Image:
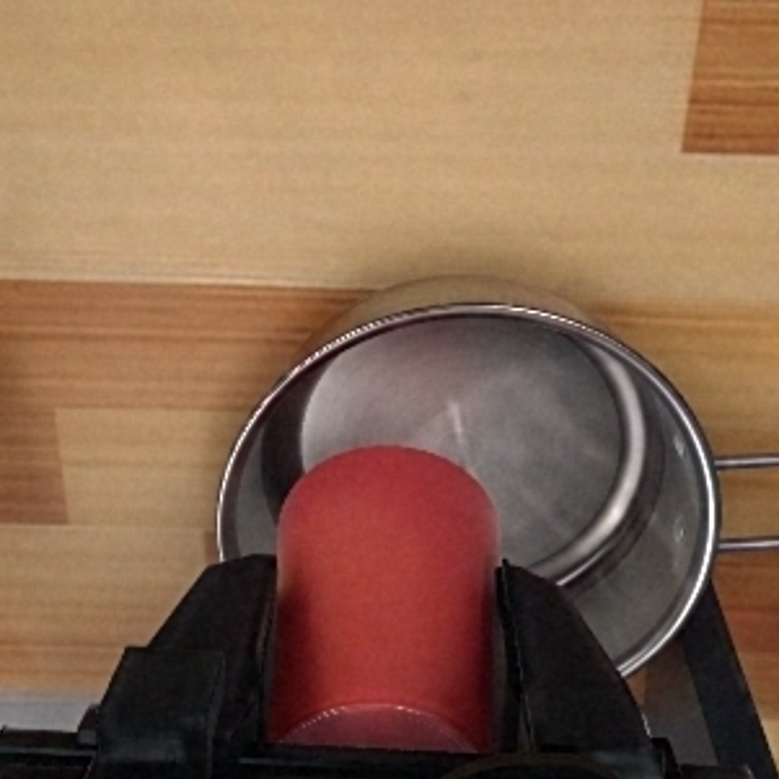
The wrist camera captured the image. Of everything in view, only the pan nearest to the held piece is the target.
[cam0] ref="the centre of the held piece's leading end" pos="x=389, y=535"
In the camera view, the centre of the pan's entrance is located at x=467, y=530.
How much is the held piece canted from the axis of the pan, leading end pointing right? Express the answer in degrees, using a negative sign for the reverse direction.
0.9

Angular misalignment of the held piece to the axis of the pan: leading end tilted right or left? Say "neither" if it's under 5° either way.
neither

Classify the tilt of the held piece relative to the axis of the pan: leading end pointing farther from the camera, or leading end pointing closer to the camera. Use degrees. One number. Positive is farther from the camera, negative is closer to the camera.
-4.1

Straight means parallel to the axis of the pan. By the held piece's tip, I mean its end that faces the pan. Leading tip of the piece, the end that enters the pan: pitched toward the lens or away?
Toward the lens
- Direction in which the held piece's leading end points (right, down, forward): [0.03, -0.45, 0.90]
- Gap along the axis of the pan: 1.7 mm
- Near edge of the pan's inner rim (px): x=465, y=318
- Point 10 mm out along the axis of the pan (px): x=470, y=564
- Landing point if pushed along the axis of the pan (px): x=389, y=529

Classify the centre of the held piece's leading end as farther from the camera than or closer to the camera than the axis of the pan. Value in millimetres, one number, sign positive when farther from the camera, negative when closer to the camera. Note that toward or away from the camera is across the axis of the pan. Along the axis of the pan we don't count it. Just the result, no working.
-0.6
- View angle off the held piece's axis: 41.0°
